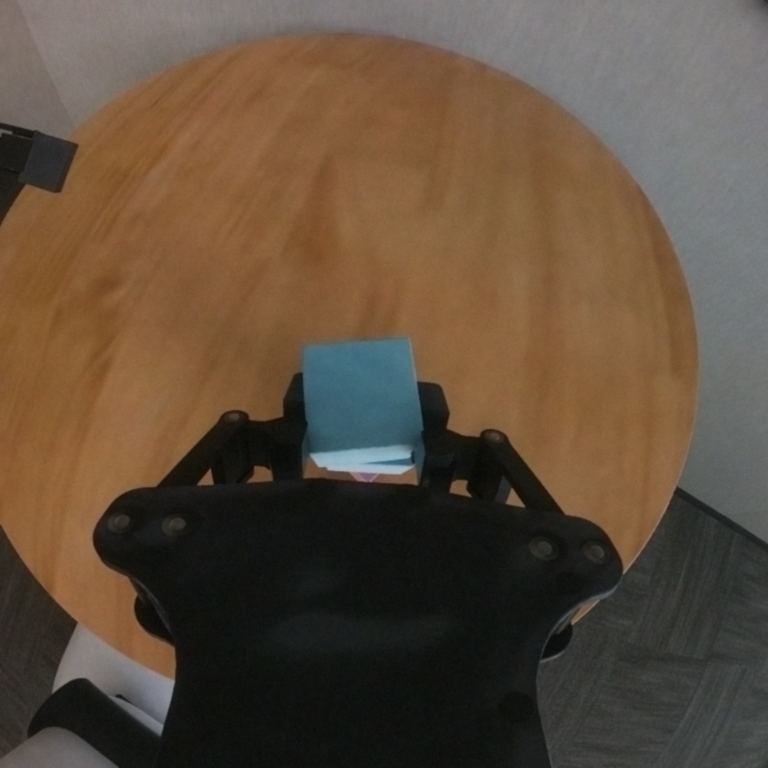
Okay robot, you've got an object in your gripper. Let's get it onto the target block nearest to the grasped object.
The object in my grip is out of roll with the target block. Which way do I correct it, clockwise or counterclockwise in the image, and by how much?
Clockwise, by 9°.
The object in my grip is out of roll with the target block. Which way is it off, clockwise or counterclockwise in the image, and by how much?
Counterclockwise, by 9°.
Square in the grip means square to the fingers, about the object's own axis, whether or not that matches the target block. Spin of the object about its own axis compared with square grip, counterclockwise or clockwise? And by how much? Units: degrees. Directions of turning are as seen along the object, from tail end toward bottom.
Counterclockwise, 10 deg
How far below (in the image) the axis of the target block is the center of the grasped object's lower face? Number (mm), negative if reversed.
0
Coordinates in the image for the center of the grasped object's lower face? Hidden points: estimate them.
(359, 418)
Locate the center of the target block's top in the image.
(371, 420)
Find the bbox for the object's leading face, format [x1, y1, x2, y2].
[311, 372, 409, 467]
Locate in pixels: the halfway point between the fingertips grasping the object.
(364, 410)
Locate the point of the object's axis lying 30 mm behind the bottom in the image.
(361, 392)
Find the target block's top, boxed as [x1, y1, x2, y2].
[323, 375, 416, 467]
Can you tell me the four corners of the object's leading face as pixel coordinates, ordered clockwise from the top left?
(311, 380), (397, 372), (409, 458), (318, 467)
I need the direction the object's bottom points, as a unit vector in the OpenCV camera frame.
[-0.08, 0.31, 0.95]
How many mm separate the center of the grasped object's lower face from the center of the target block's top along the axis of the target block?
Unclear when looking along the axis: about 0 to 12 mm. A side view would settle it.
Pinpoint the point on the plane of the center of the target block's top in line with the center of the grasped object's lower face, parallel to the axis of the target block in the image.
(358, 419)
